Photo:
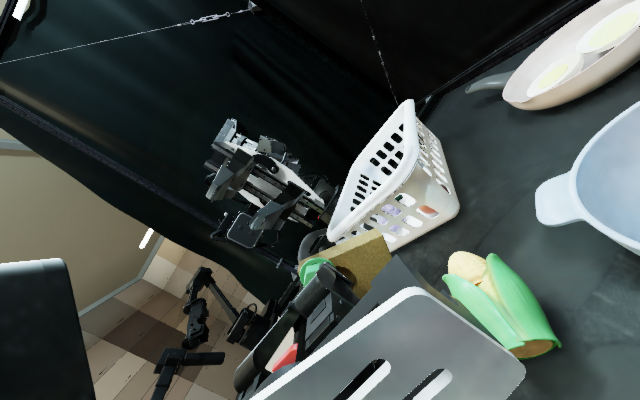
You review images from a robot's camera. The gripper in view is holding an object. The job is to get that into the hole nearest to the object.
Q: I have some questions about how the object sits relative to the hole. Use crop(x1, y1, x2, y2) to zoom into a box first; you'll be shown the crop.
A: crop(230, 180, 380, 330)
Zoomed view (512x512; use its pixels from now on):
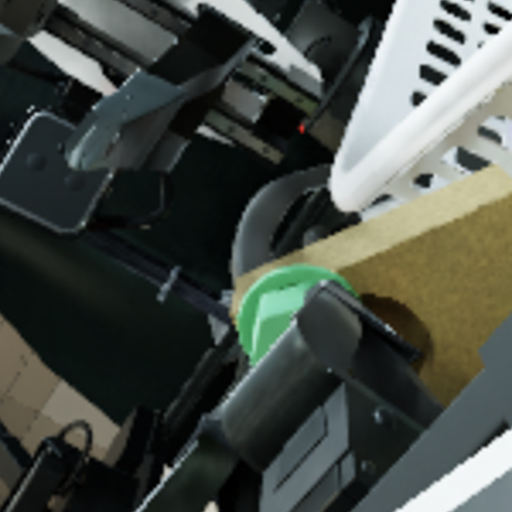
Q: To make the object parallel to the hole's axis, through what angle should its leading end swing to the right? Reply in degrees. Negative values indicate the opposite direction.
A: -2
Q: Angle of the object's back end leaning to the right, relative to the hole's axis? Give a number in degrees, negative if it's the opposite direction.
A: -2
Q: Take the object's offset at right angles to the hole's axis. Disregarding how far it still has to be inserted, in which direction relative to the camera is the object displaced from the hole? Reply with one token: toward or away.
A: toward
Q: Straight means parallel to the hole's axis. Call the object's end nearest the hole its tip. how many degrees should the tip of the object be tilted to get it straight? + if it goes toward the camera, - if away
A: -4°
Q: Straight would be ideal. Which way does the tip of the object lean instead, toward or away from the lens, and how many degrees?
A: Toward the lens, 4°
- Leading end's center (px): (302, 320)
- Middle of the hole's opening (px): (365, 359)
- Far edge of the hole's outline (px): (371, 421)
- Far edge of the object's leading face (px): (309, 375)
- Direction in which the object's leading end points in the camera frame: [0.00, -0.24, 0.97]
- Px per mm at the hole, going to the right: 3.6
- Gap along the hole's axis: 5 mm
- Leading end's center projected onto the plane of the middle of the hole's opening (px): (301, 312)
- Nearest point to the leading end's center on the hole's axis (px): (367, 369)
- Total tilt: 5°
